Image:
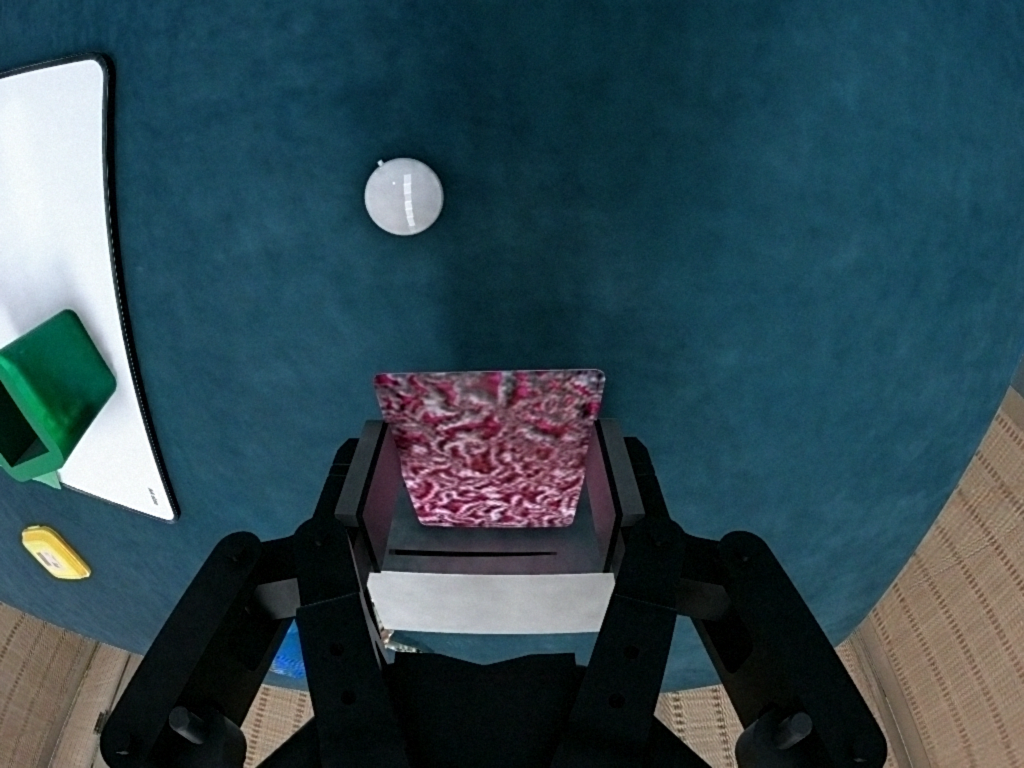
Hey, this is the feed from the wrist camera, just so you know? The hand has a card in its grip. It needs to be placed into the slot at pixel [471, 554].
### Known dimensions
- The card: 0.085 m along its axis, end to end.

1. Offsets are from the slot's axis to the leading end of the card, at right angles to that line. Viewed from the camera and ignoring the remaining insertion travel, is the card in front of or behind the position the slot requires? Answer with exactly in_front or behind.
behind

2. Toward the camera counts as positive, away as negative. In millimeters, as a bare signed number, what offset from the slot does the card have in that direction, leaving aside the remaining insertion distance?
-8.6

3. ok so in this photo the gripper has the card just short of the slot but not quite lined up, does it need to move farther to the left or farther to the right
farther to the left

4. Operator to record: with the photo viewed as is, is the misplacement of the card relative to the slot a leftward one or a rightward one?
Rightward

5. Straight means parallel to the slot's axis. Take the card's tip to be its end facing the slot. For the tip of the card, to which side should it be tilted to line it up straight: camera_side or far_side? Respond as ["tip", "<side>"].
["tip", "camera_side"]

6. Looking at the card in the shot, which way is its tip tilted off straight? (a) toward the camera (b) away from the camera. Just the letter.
b
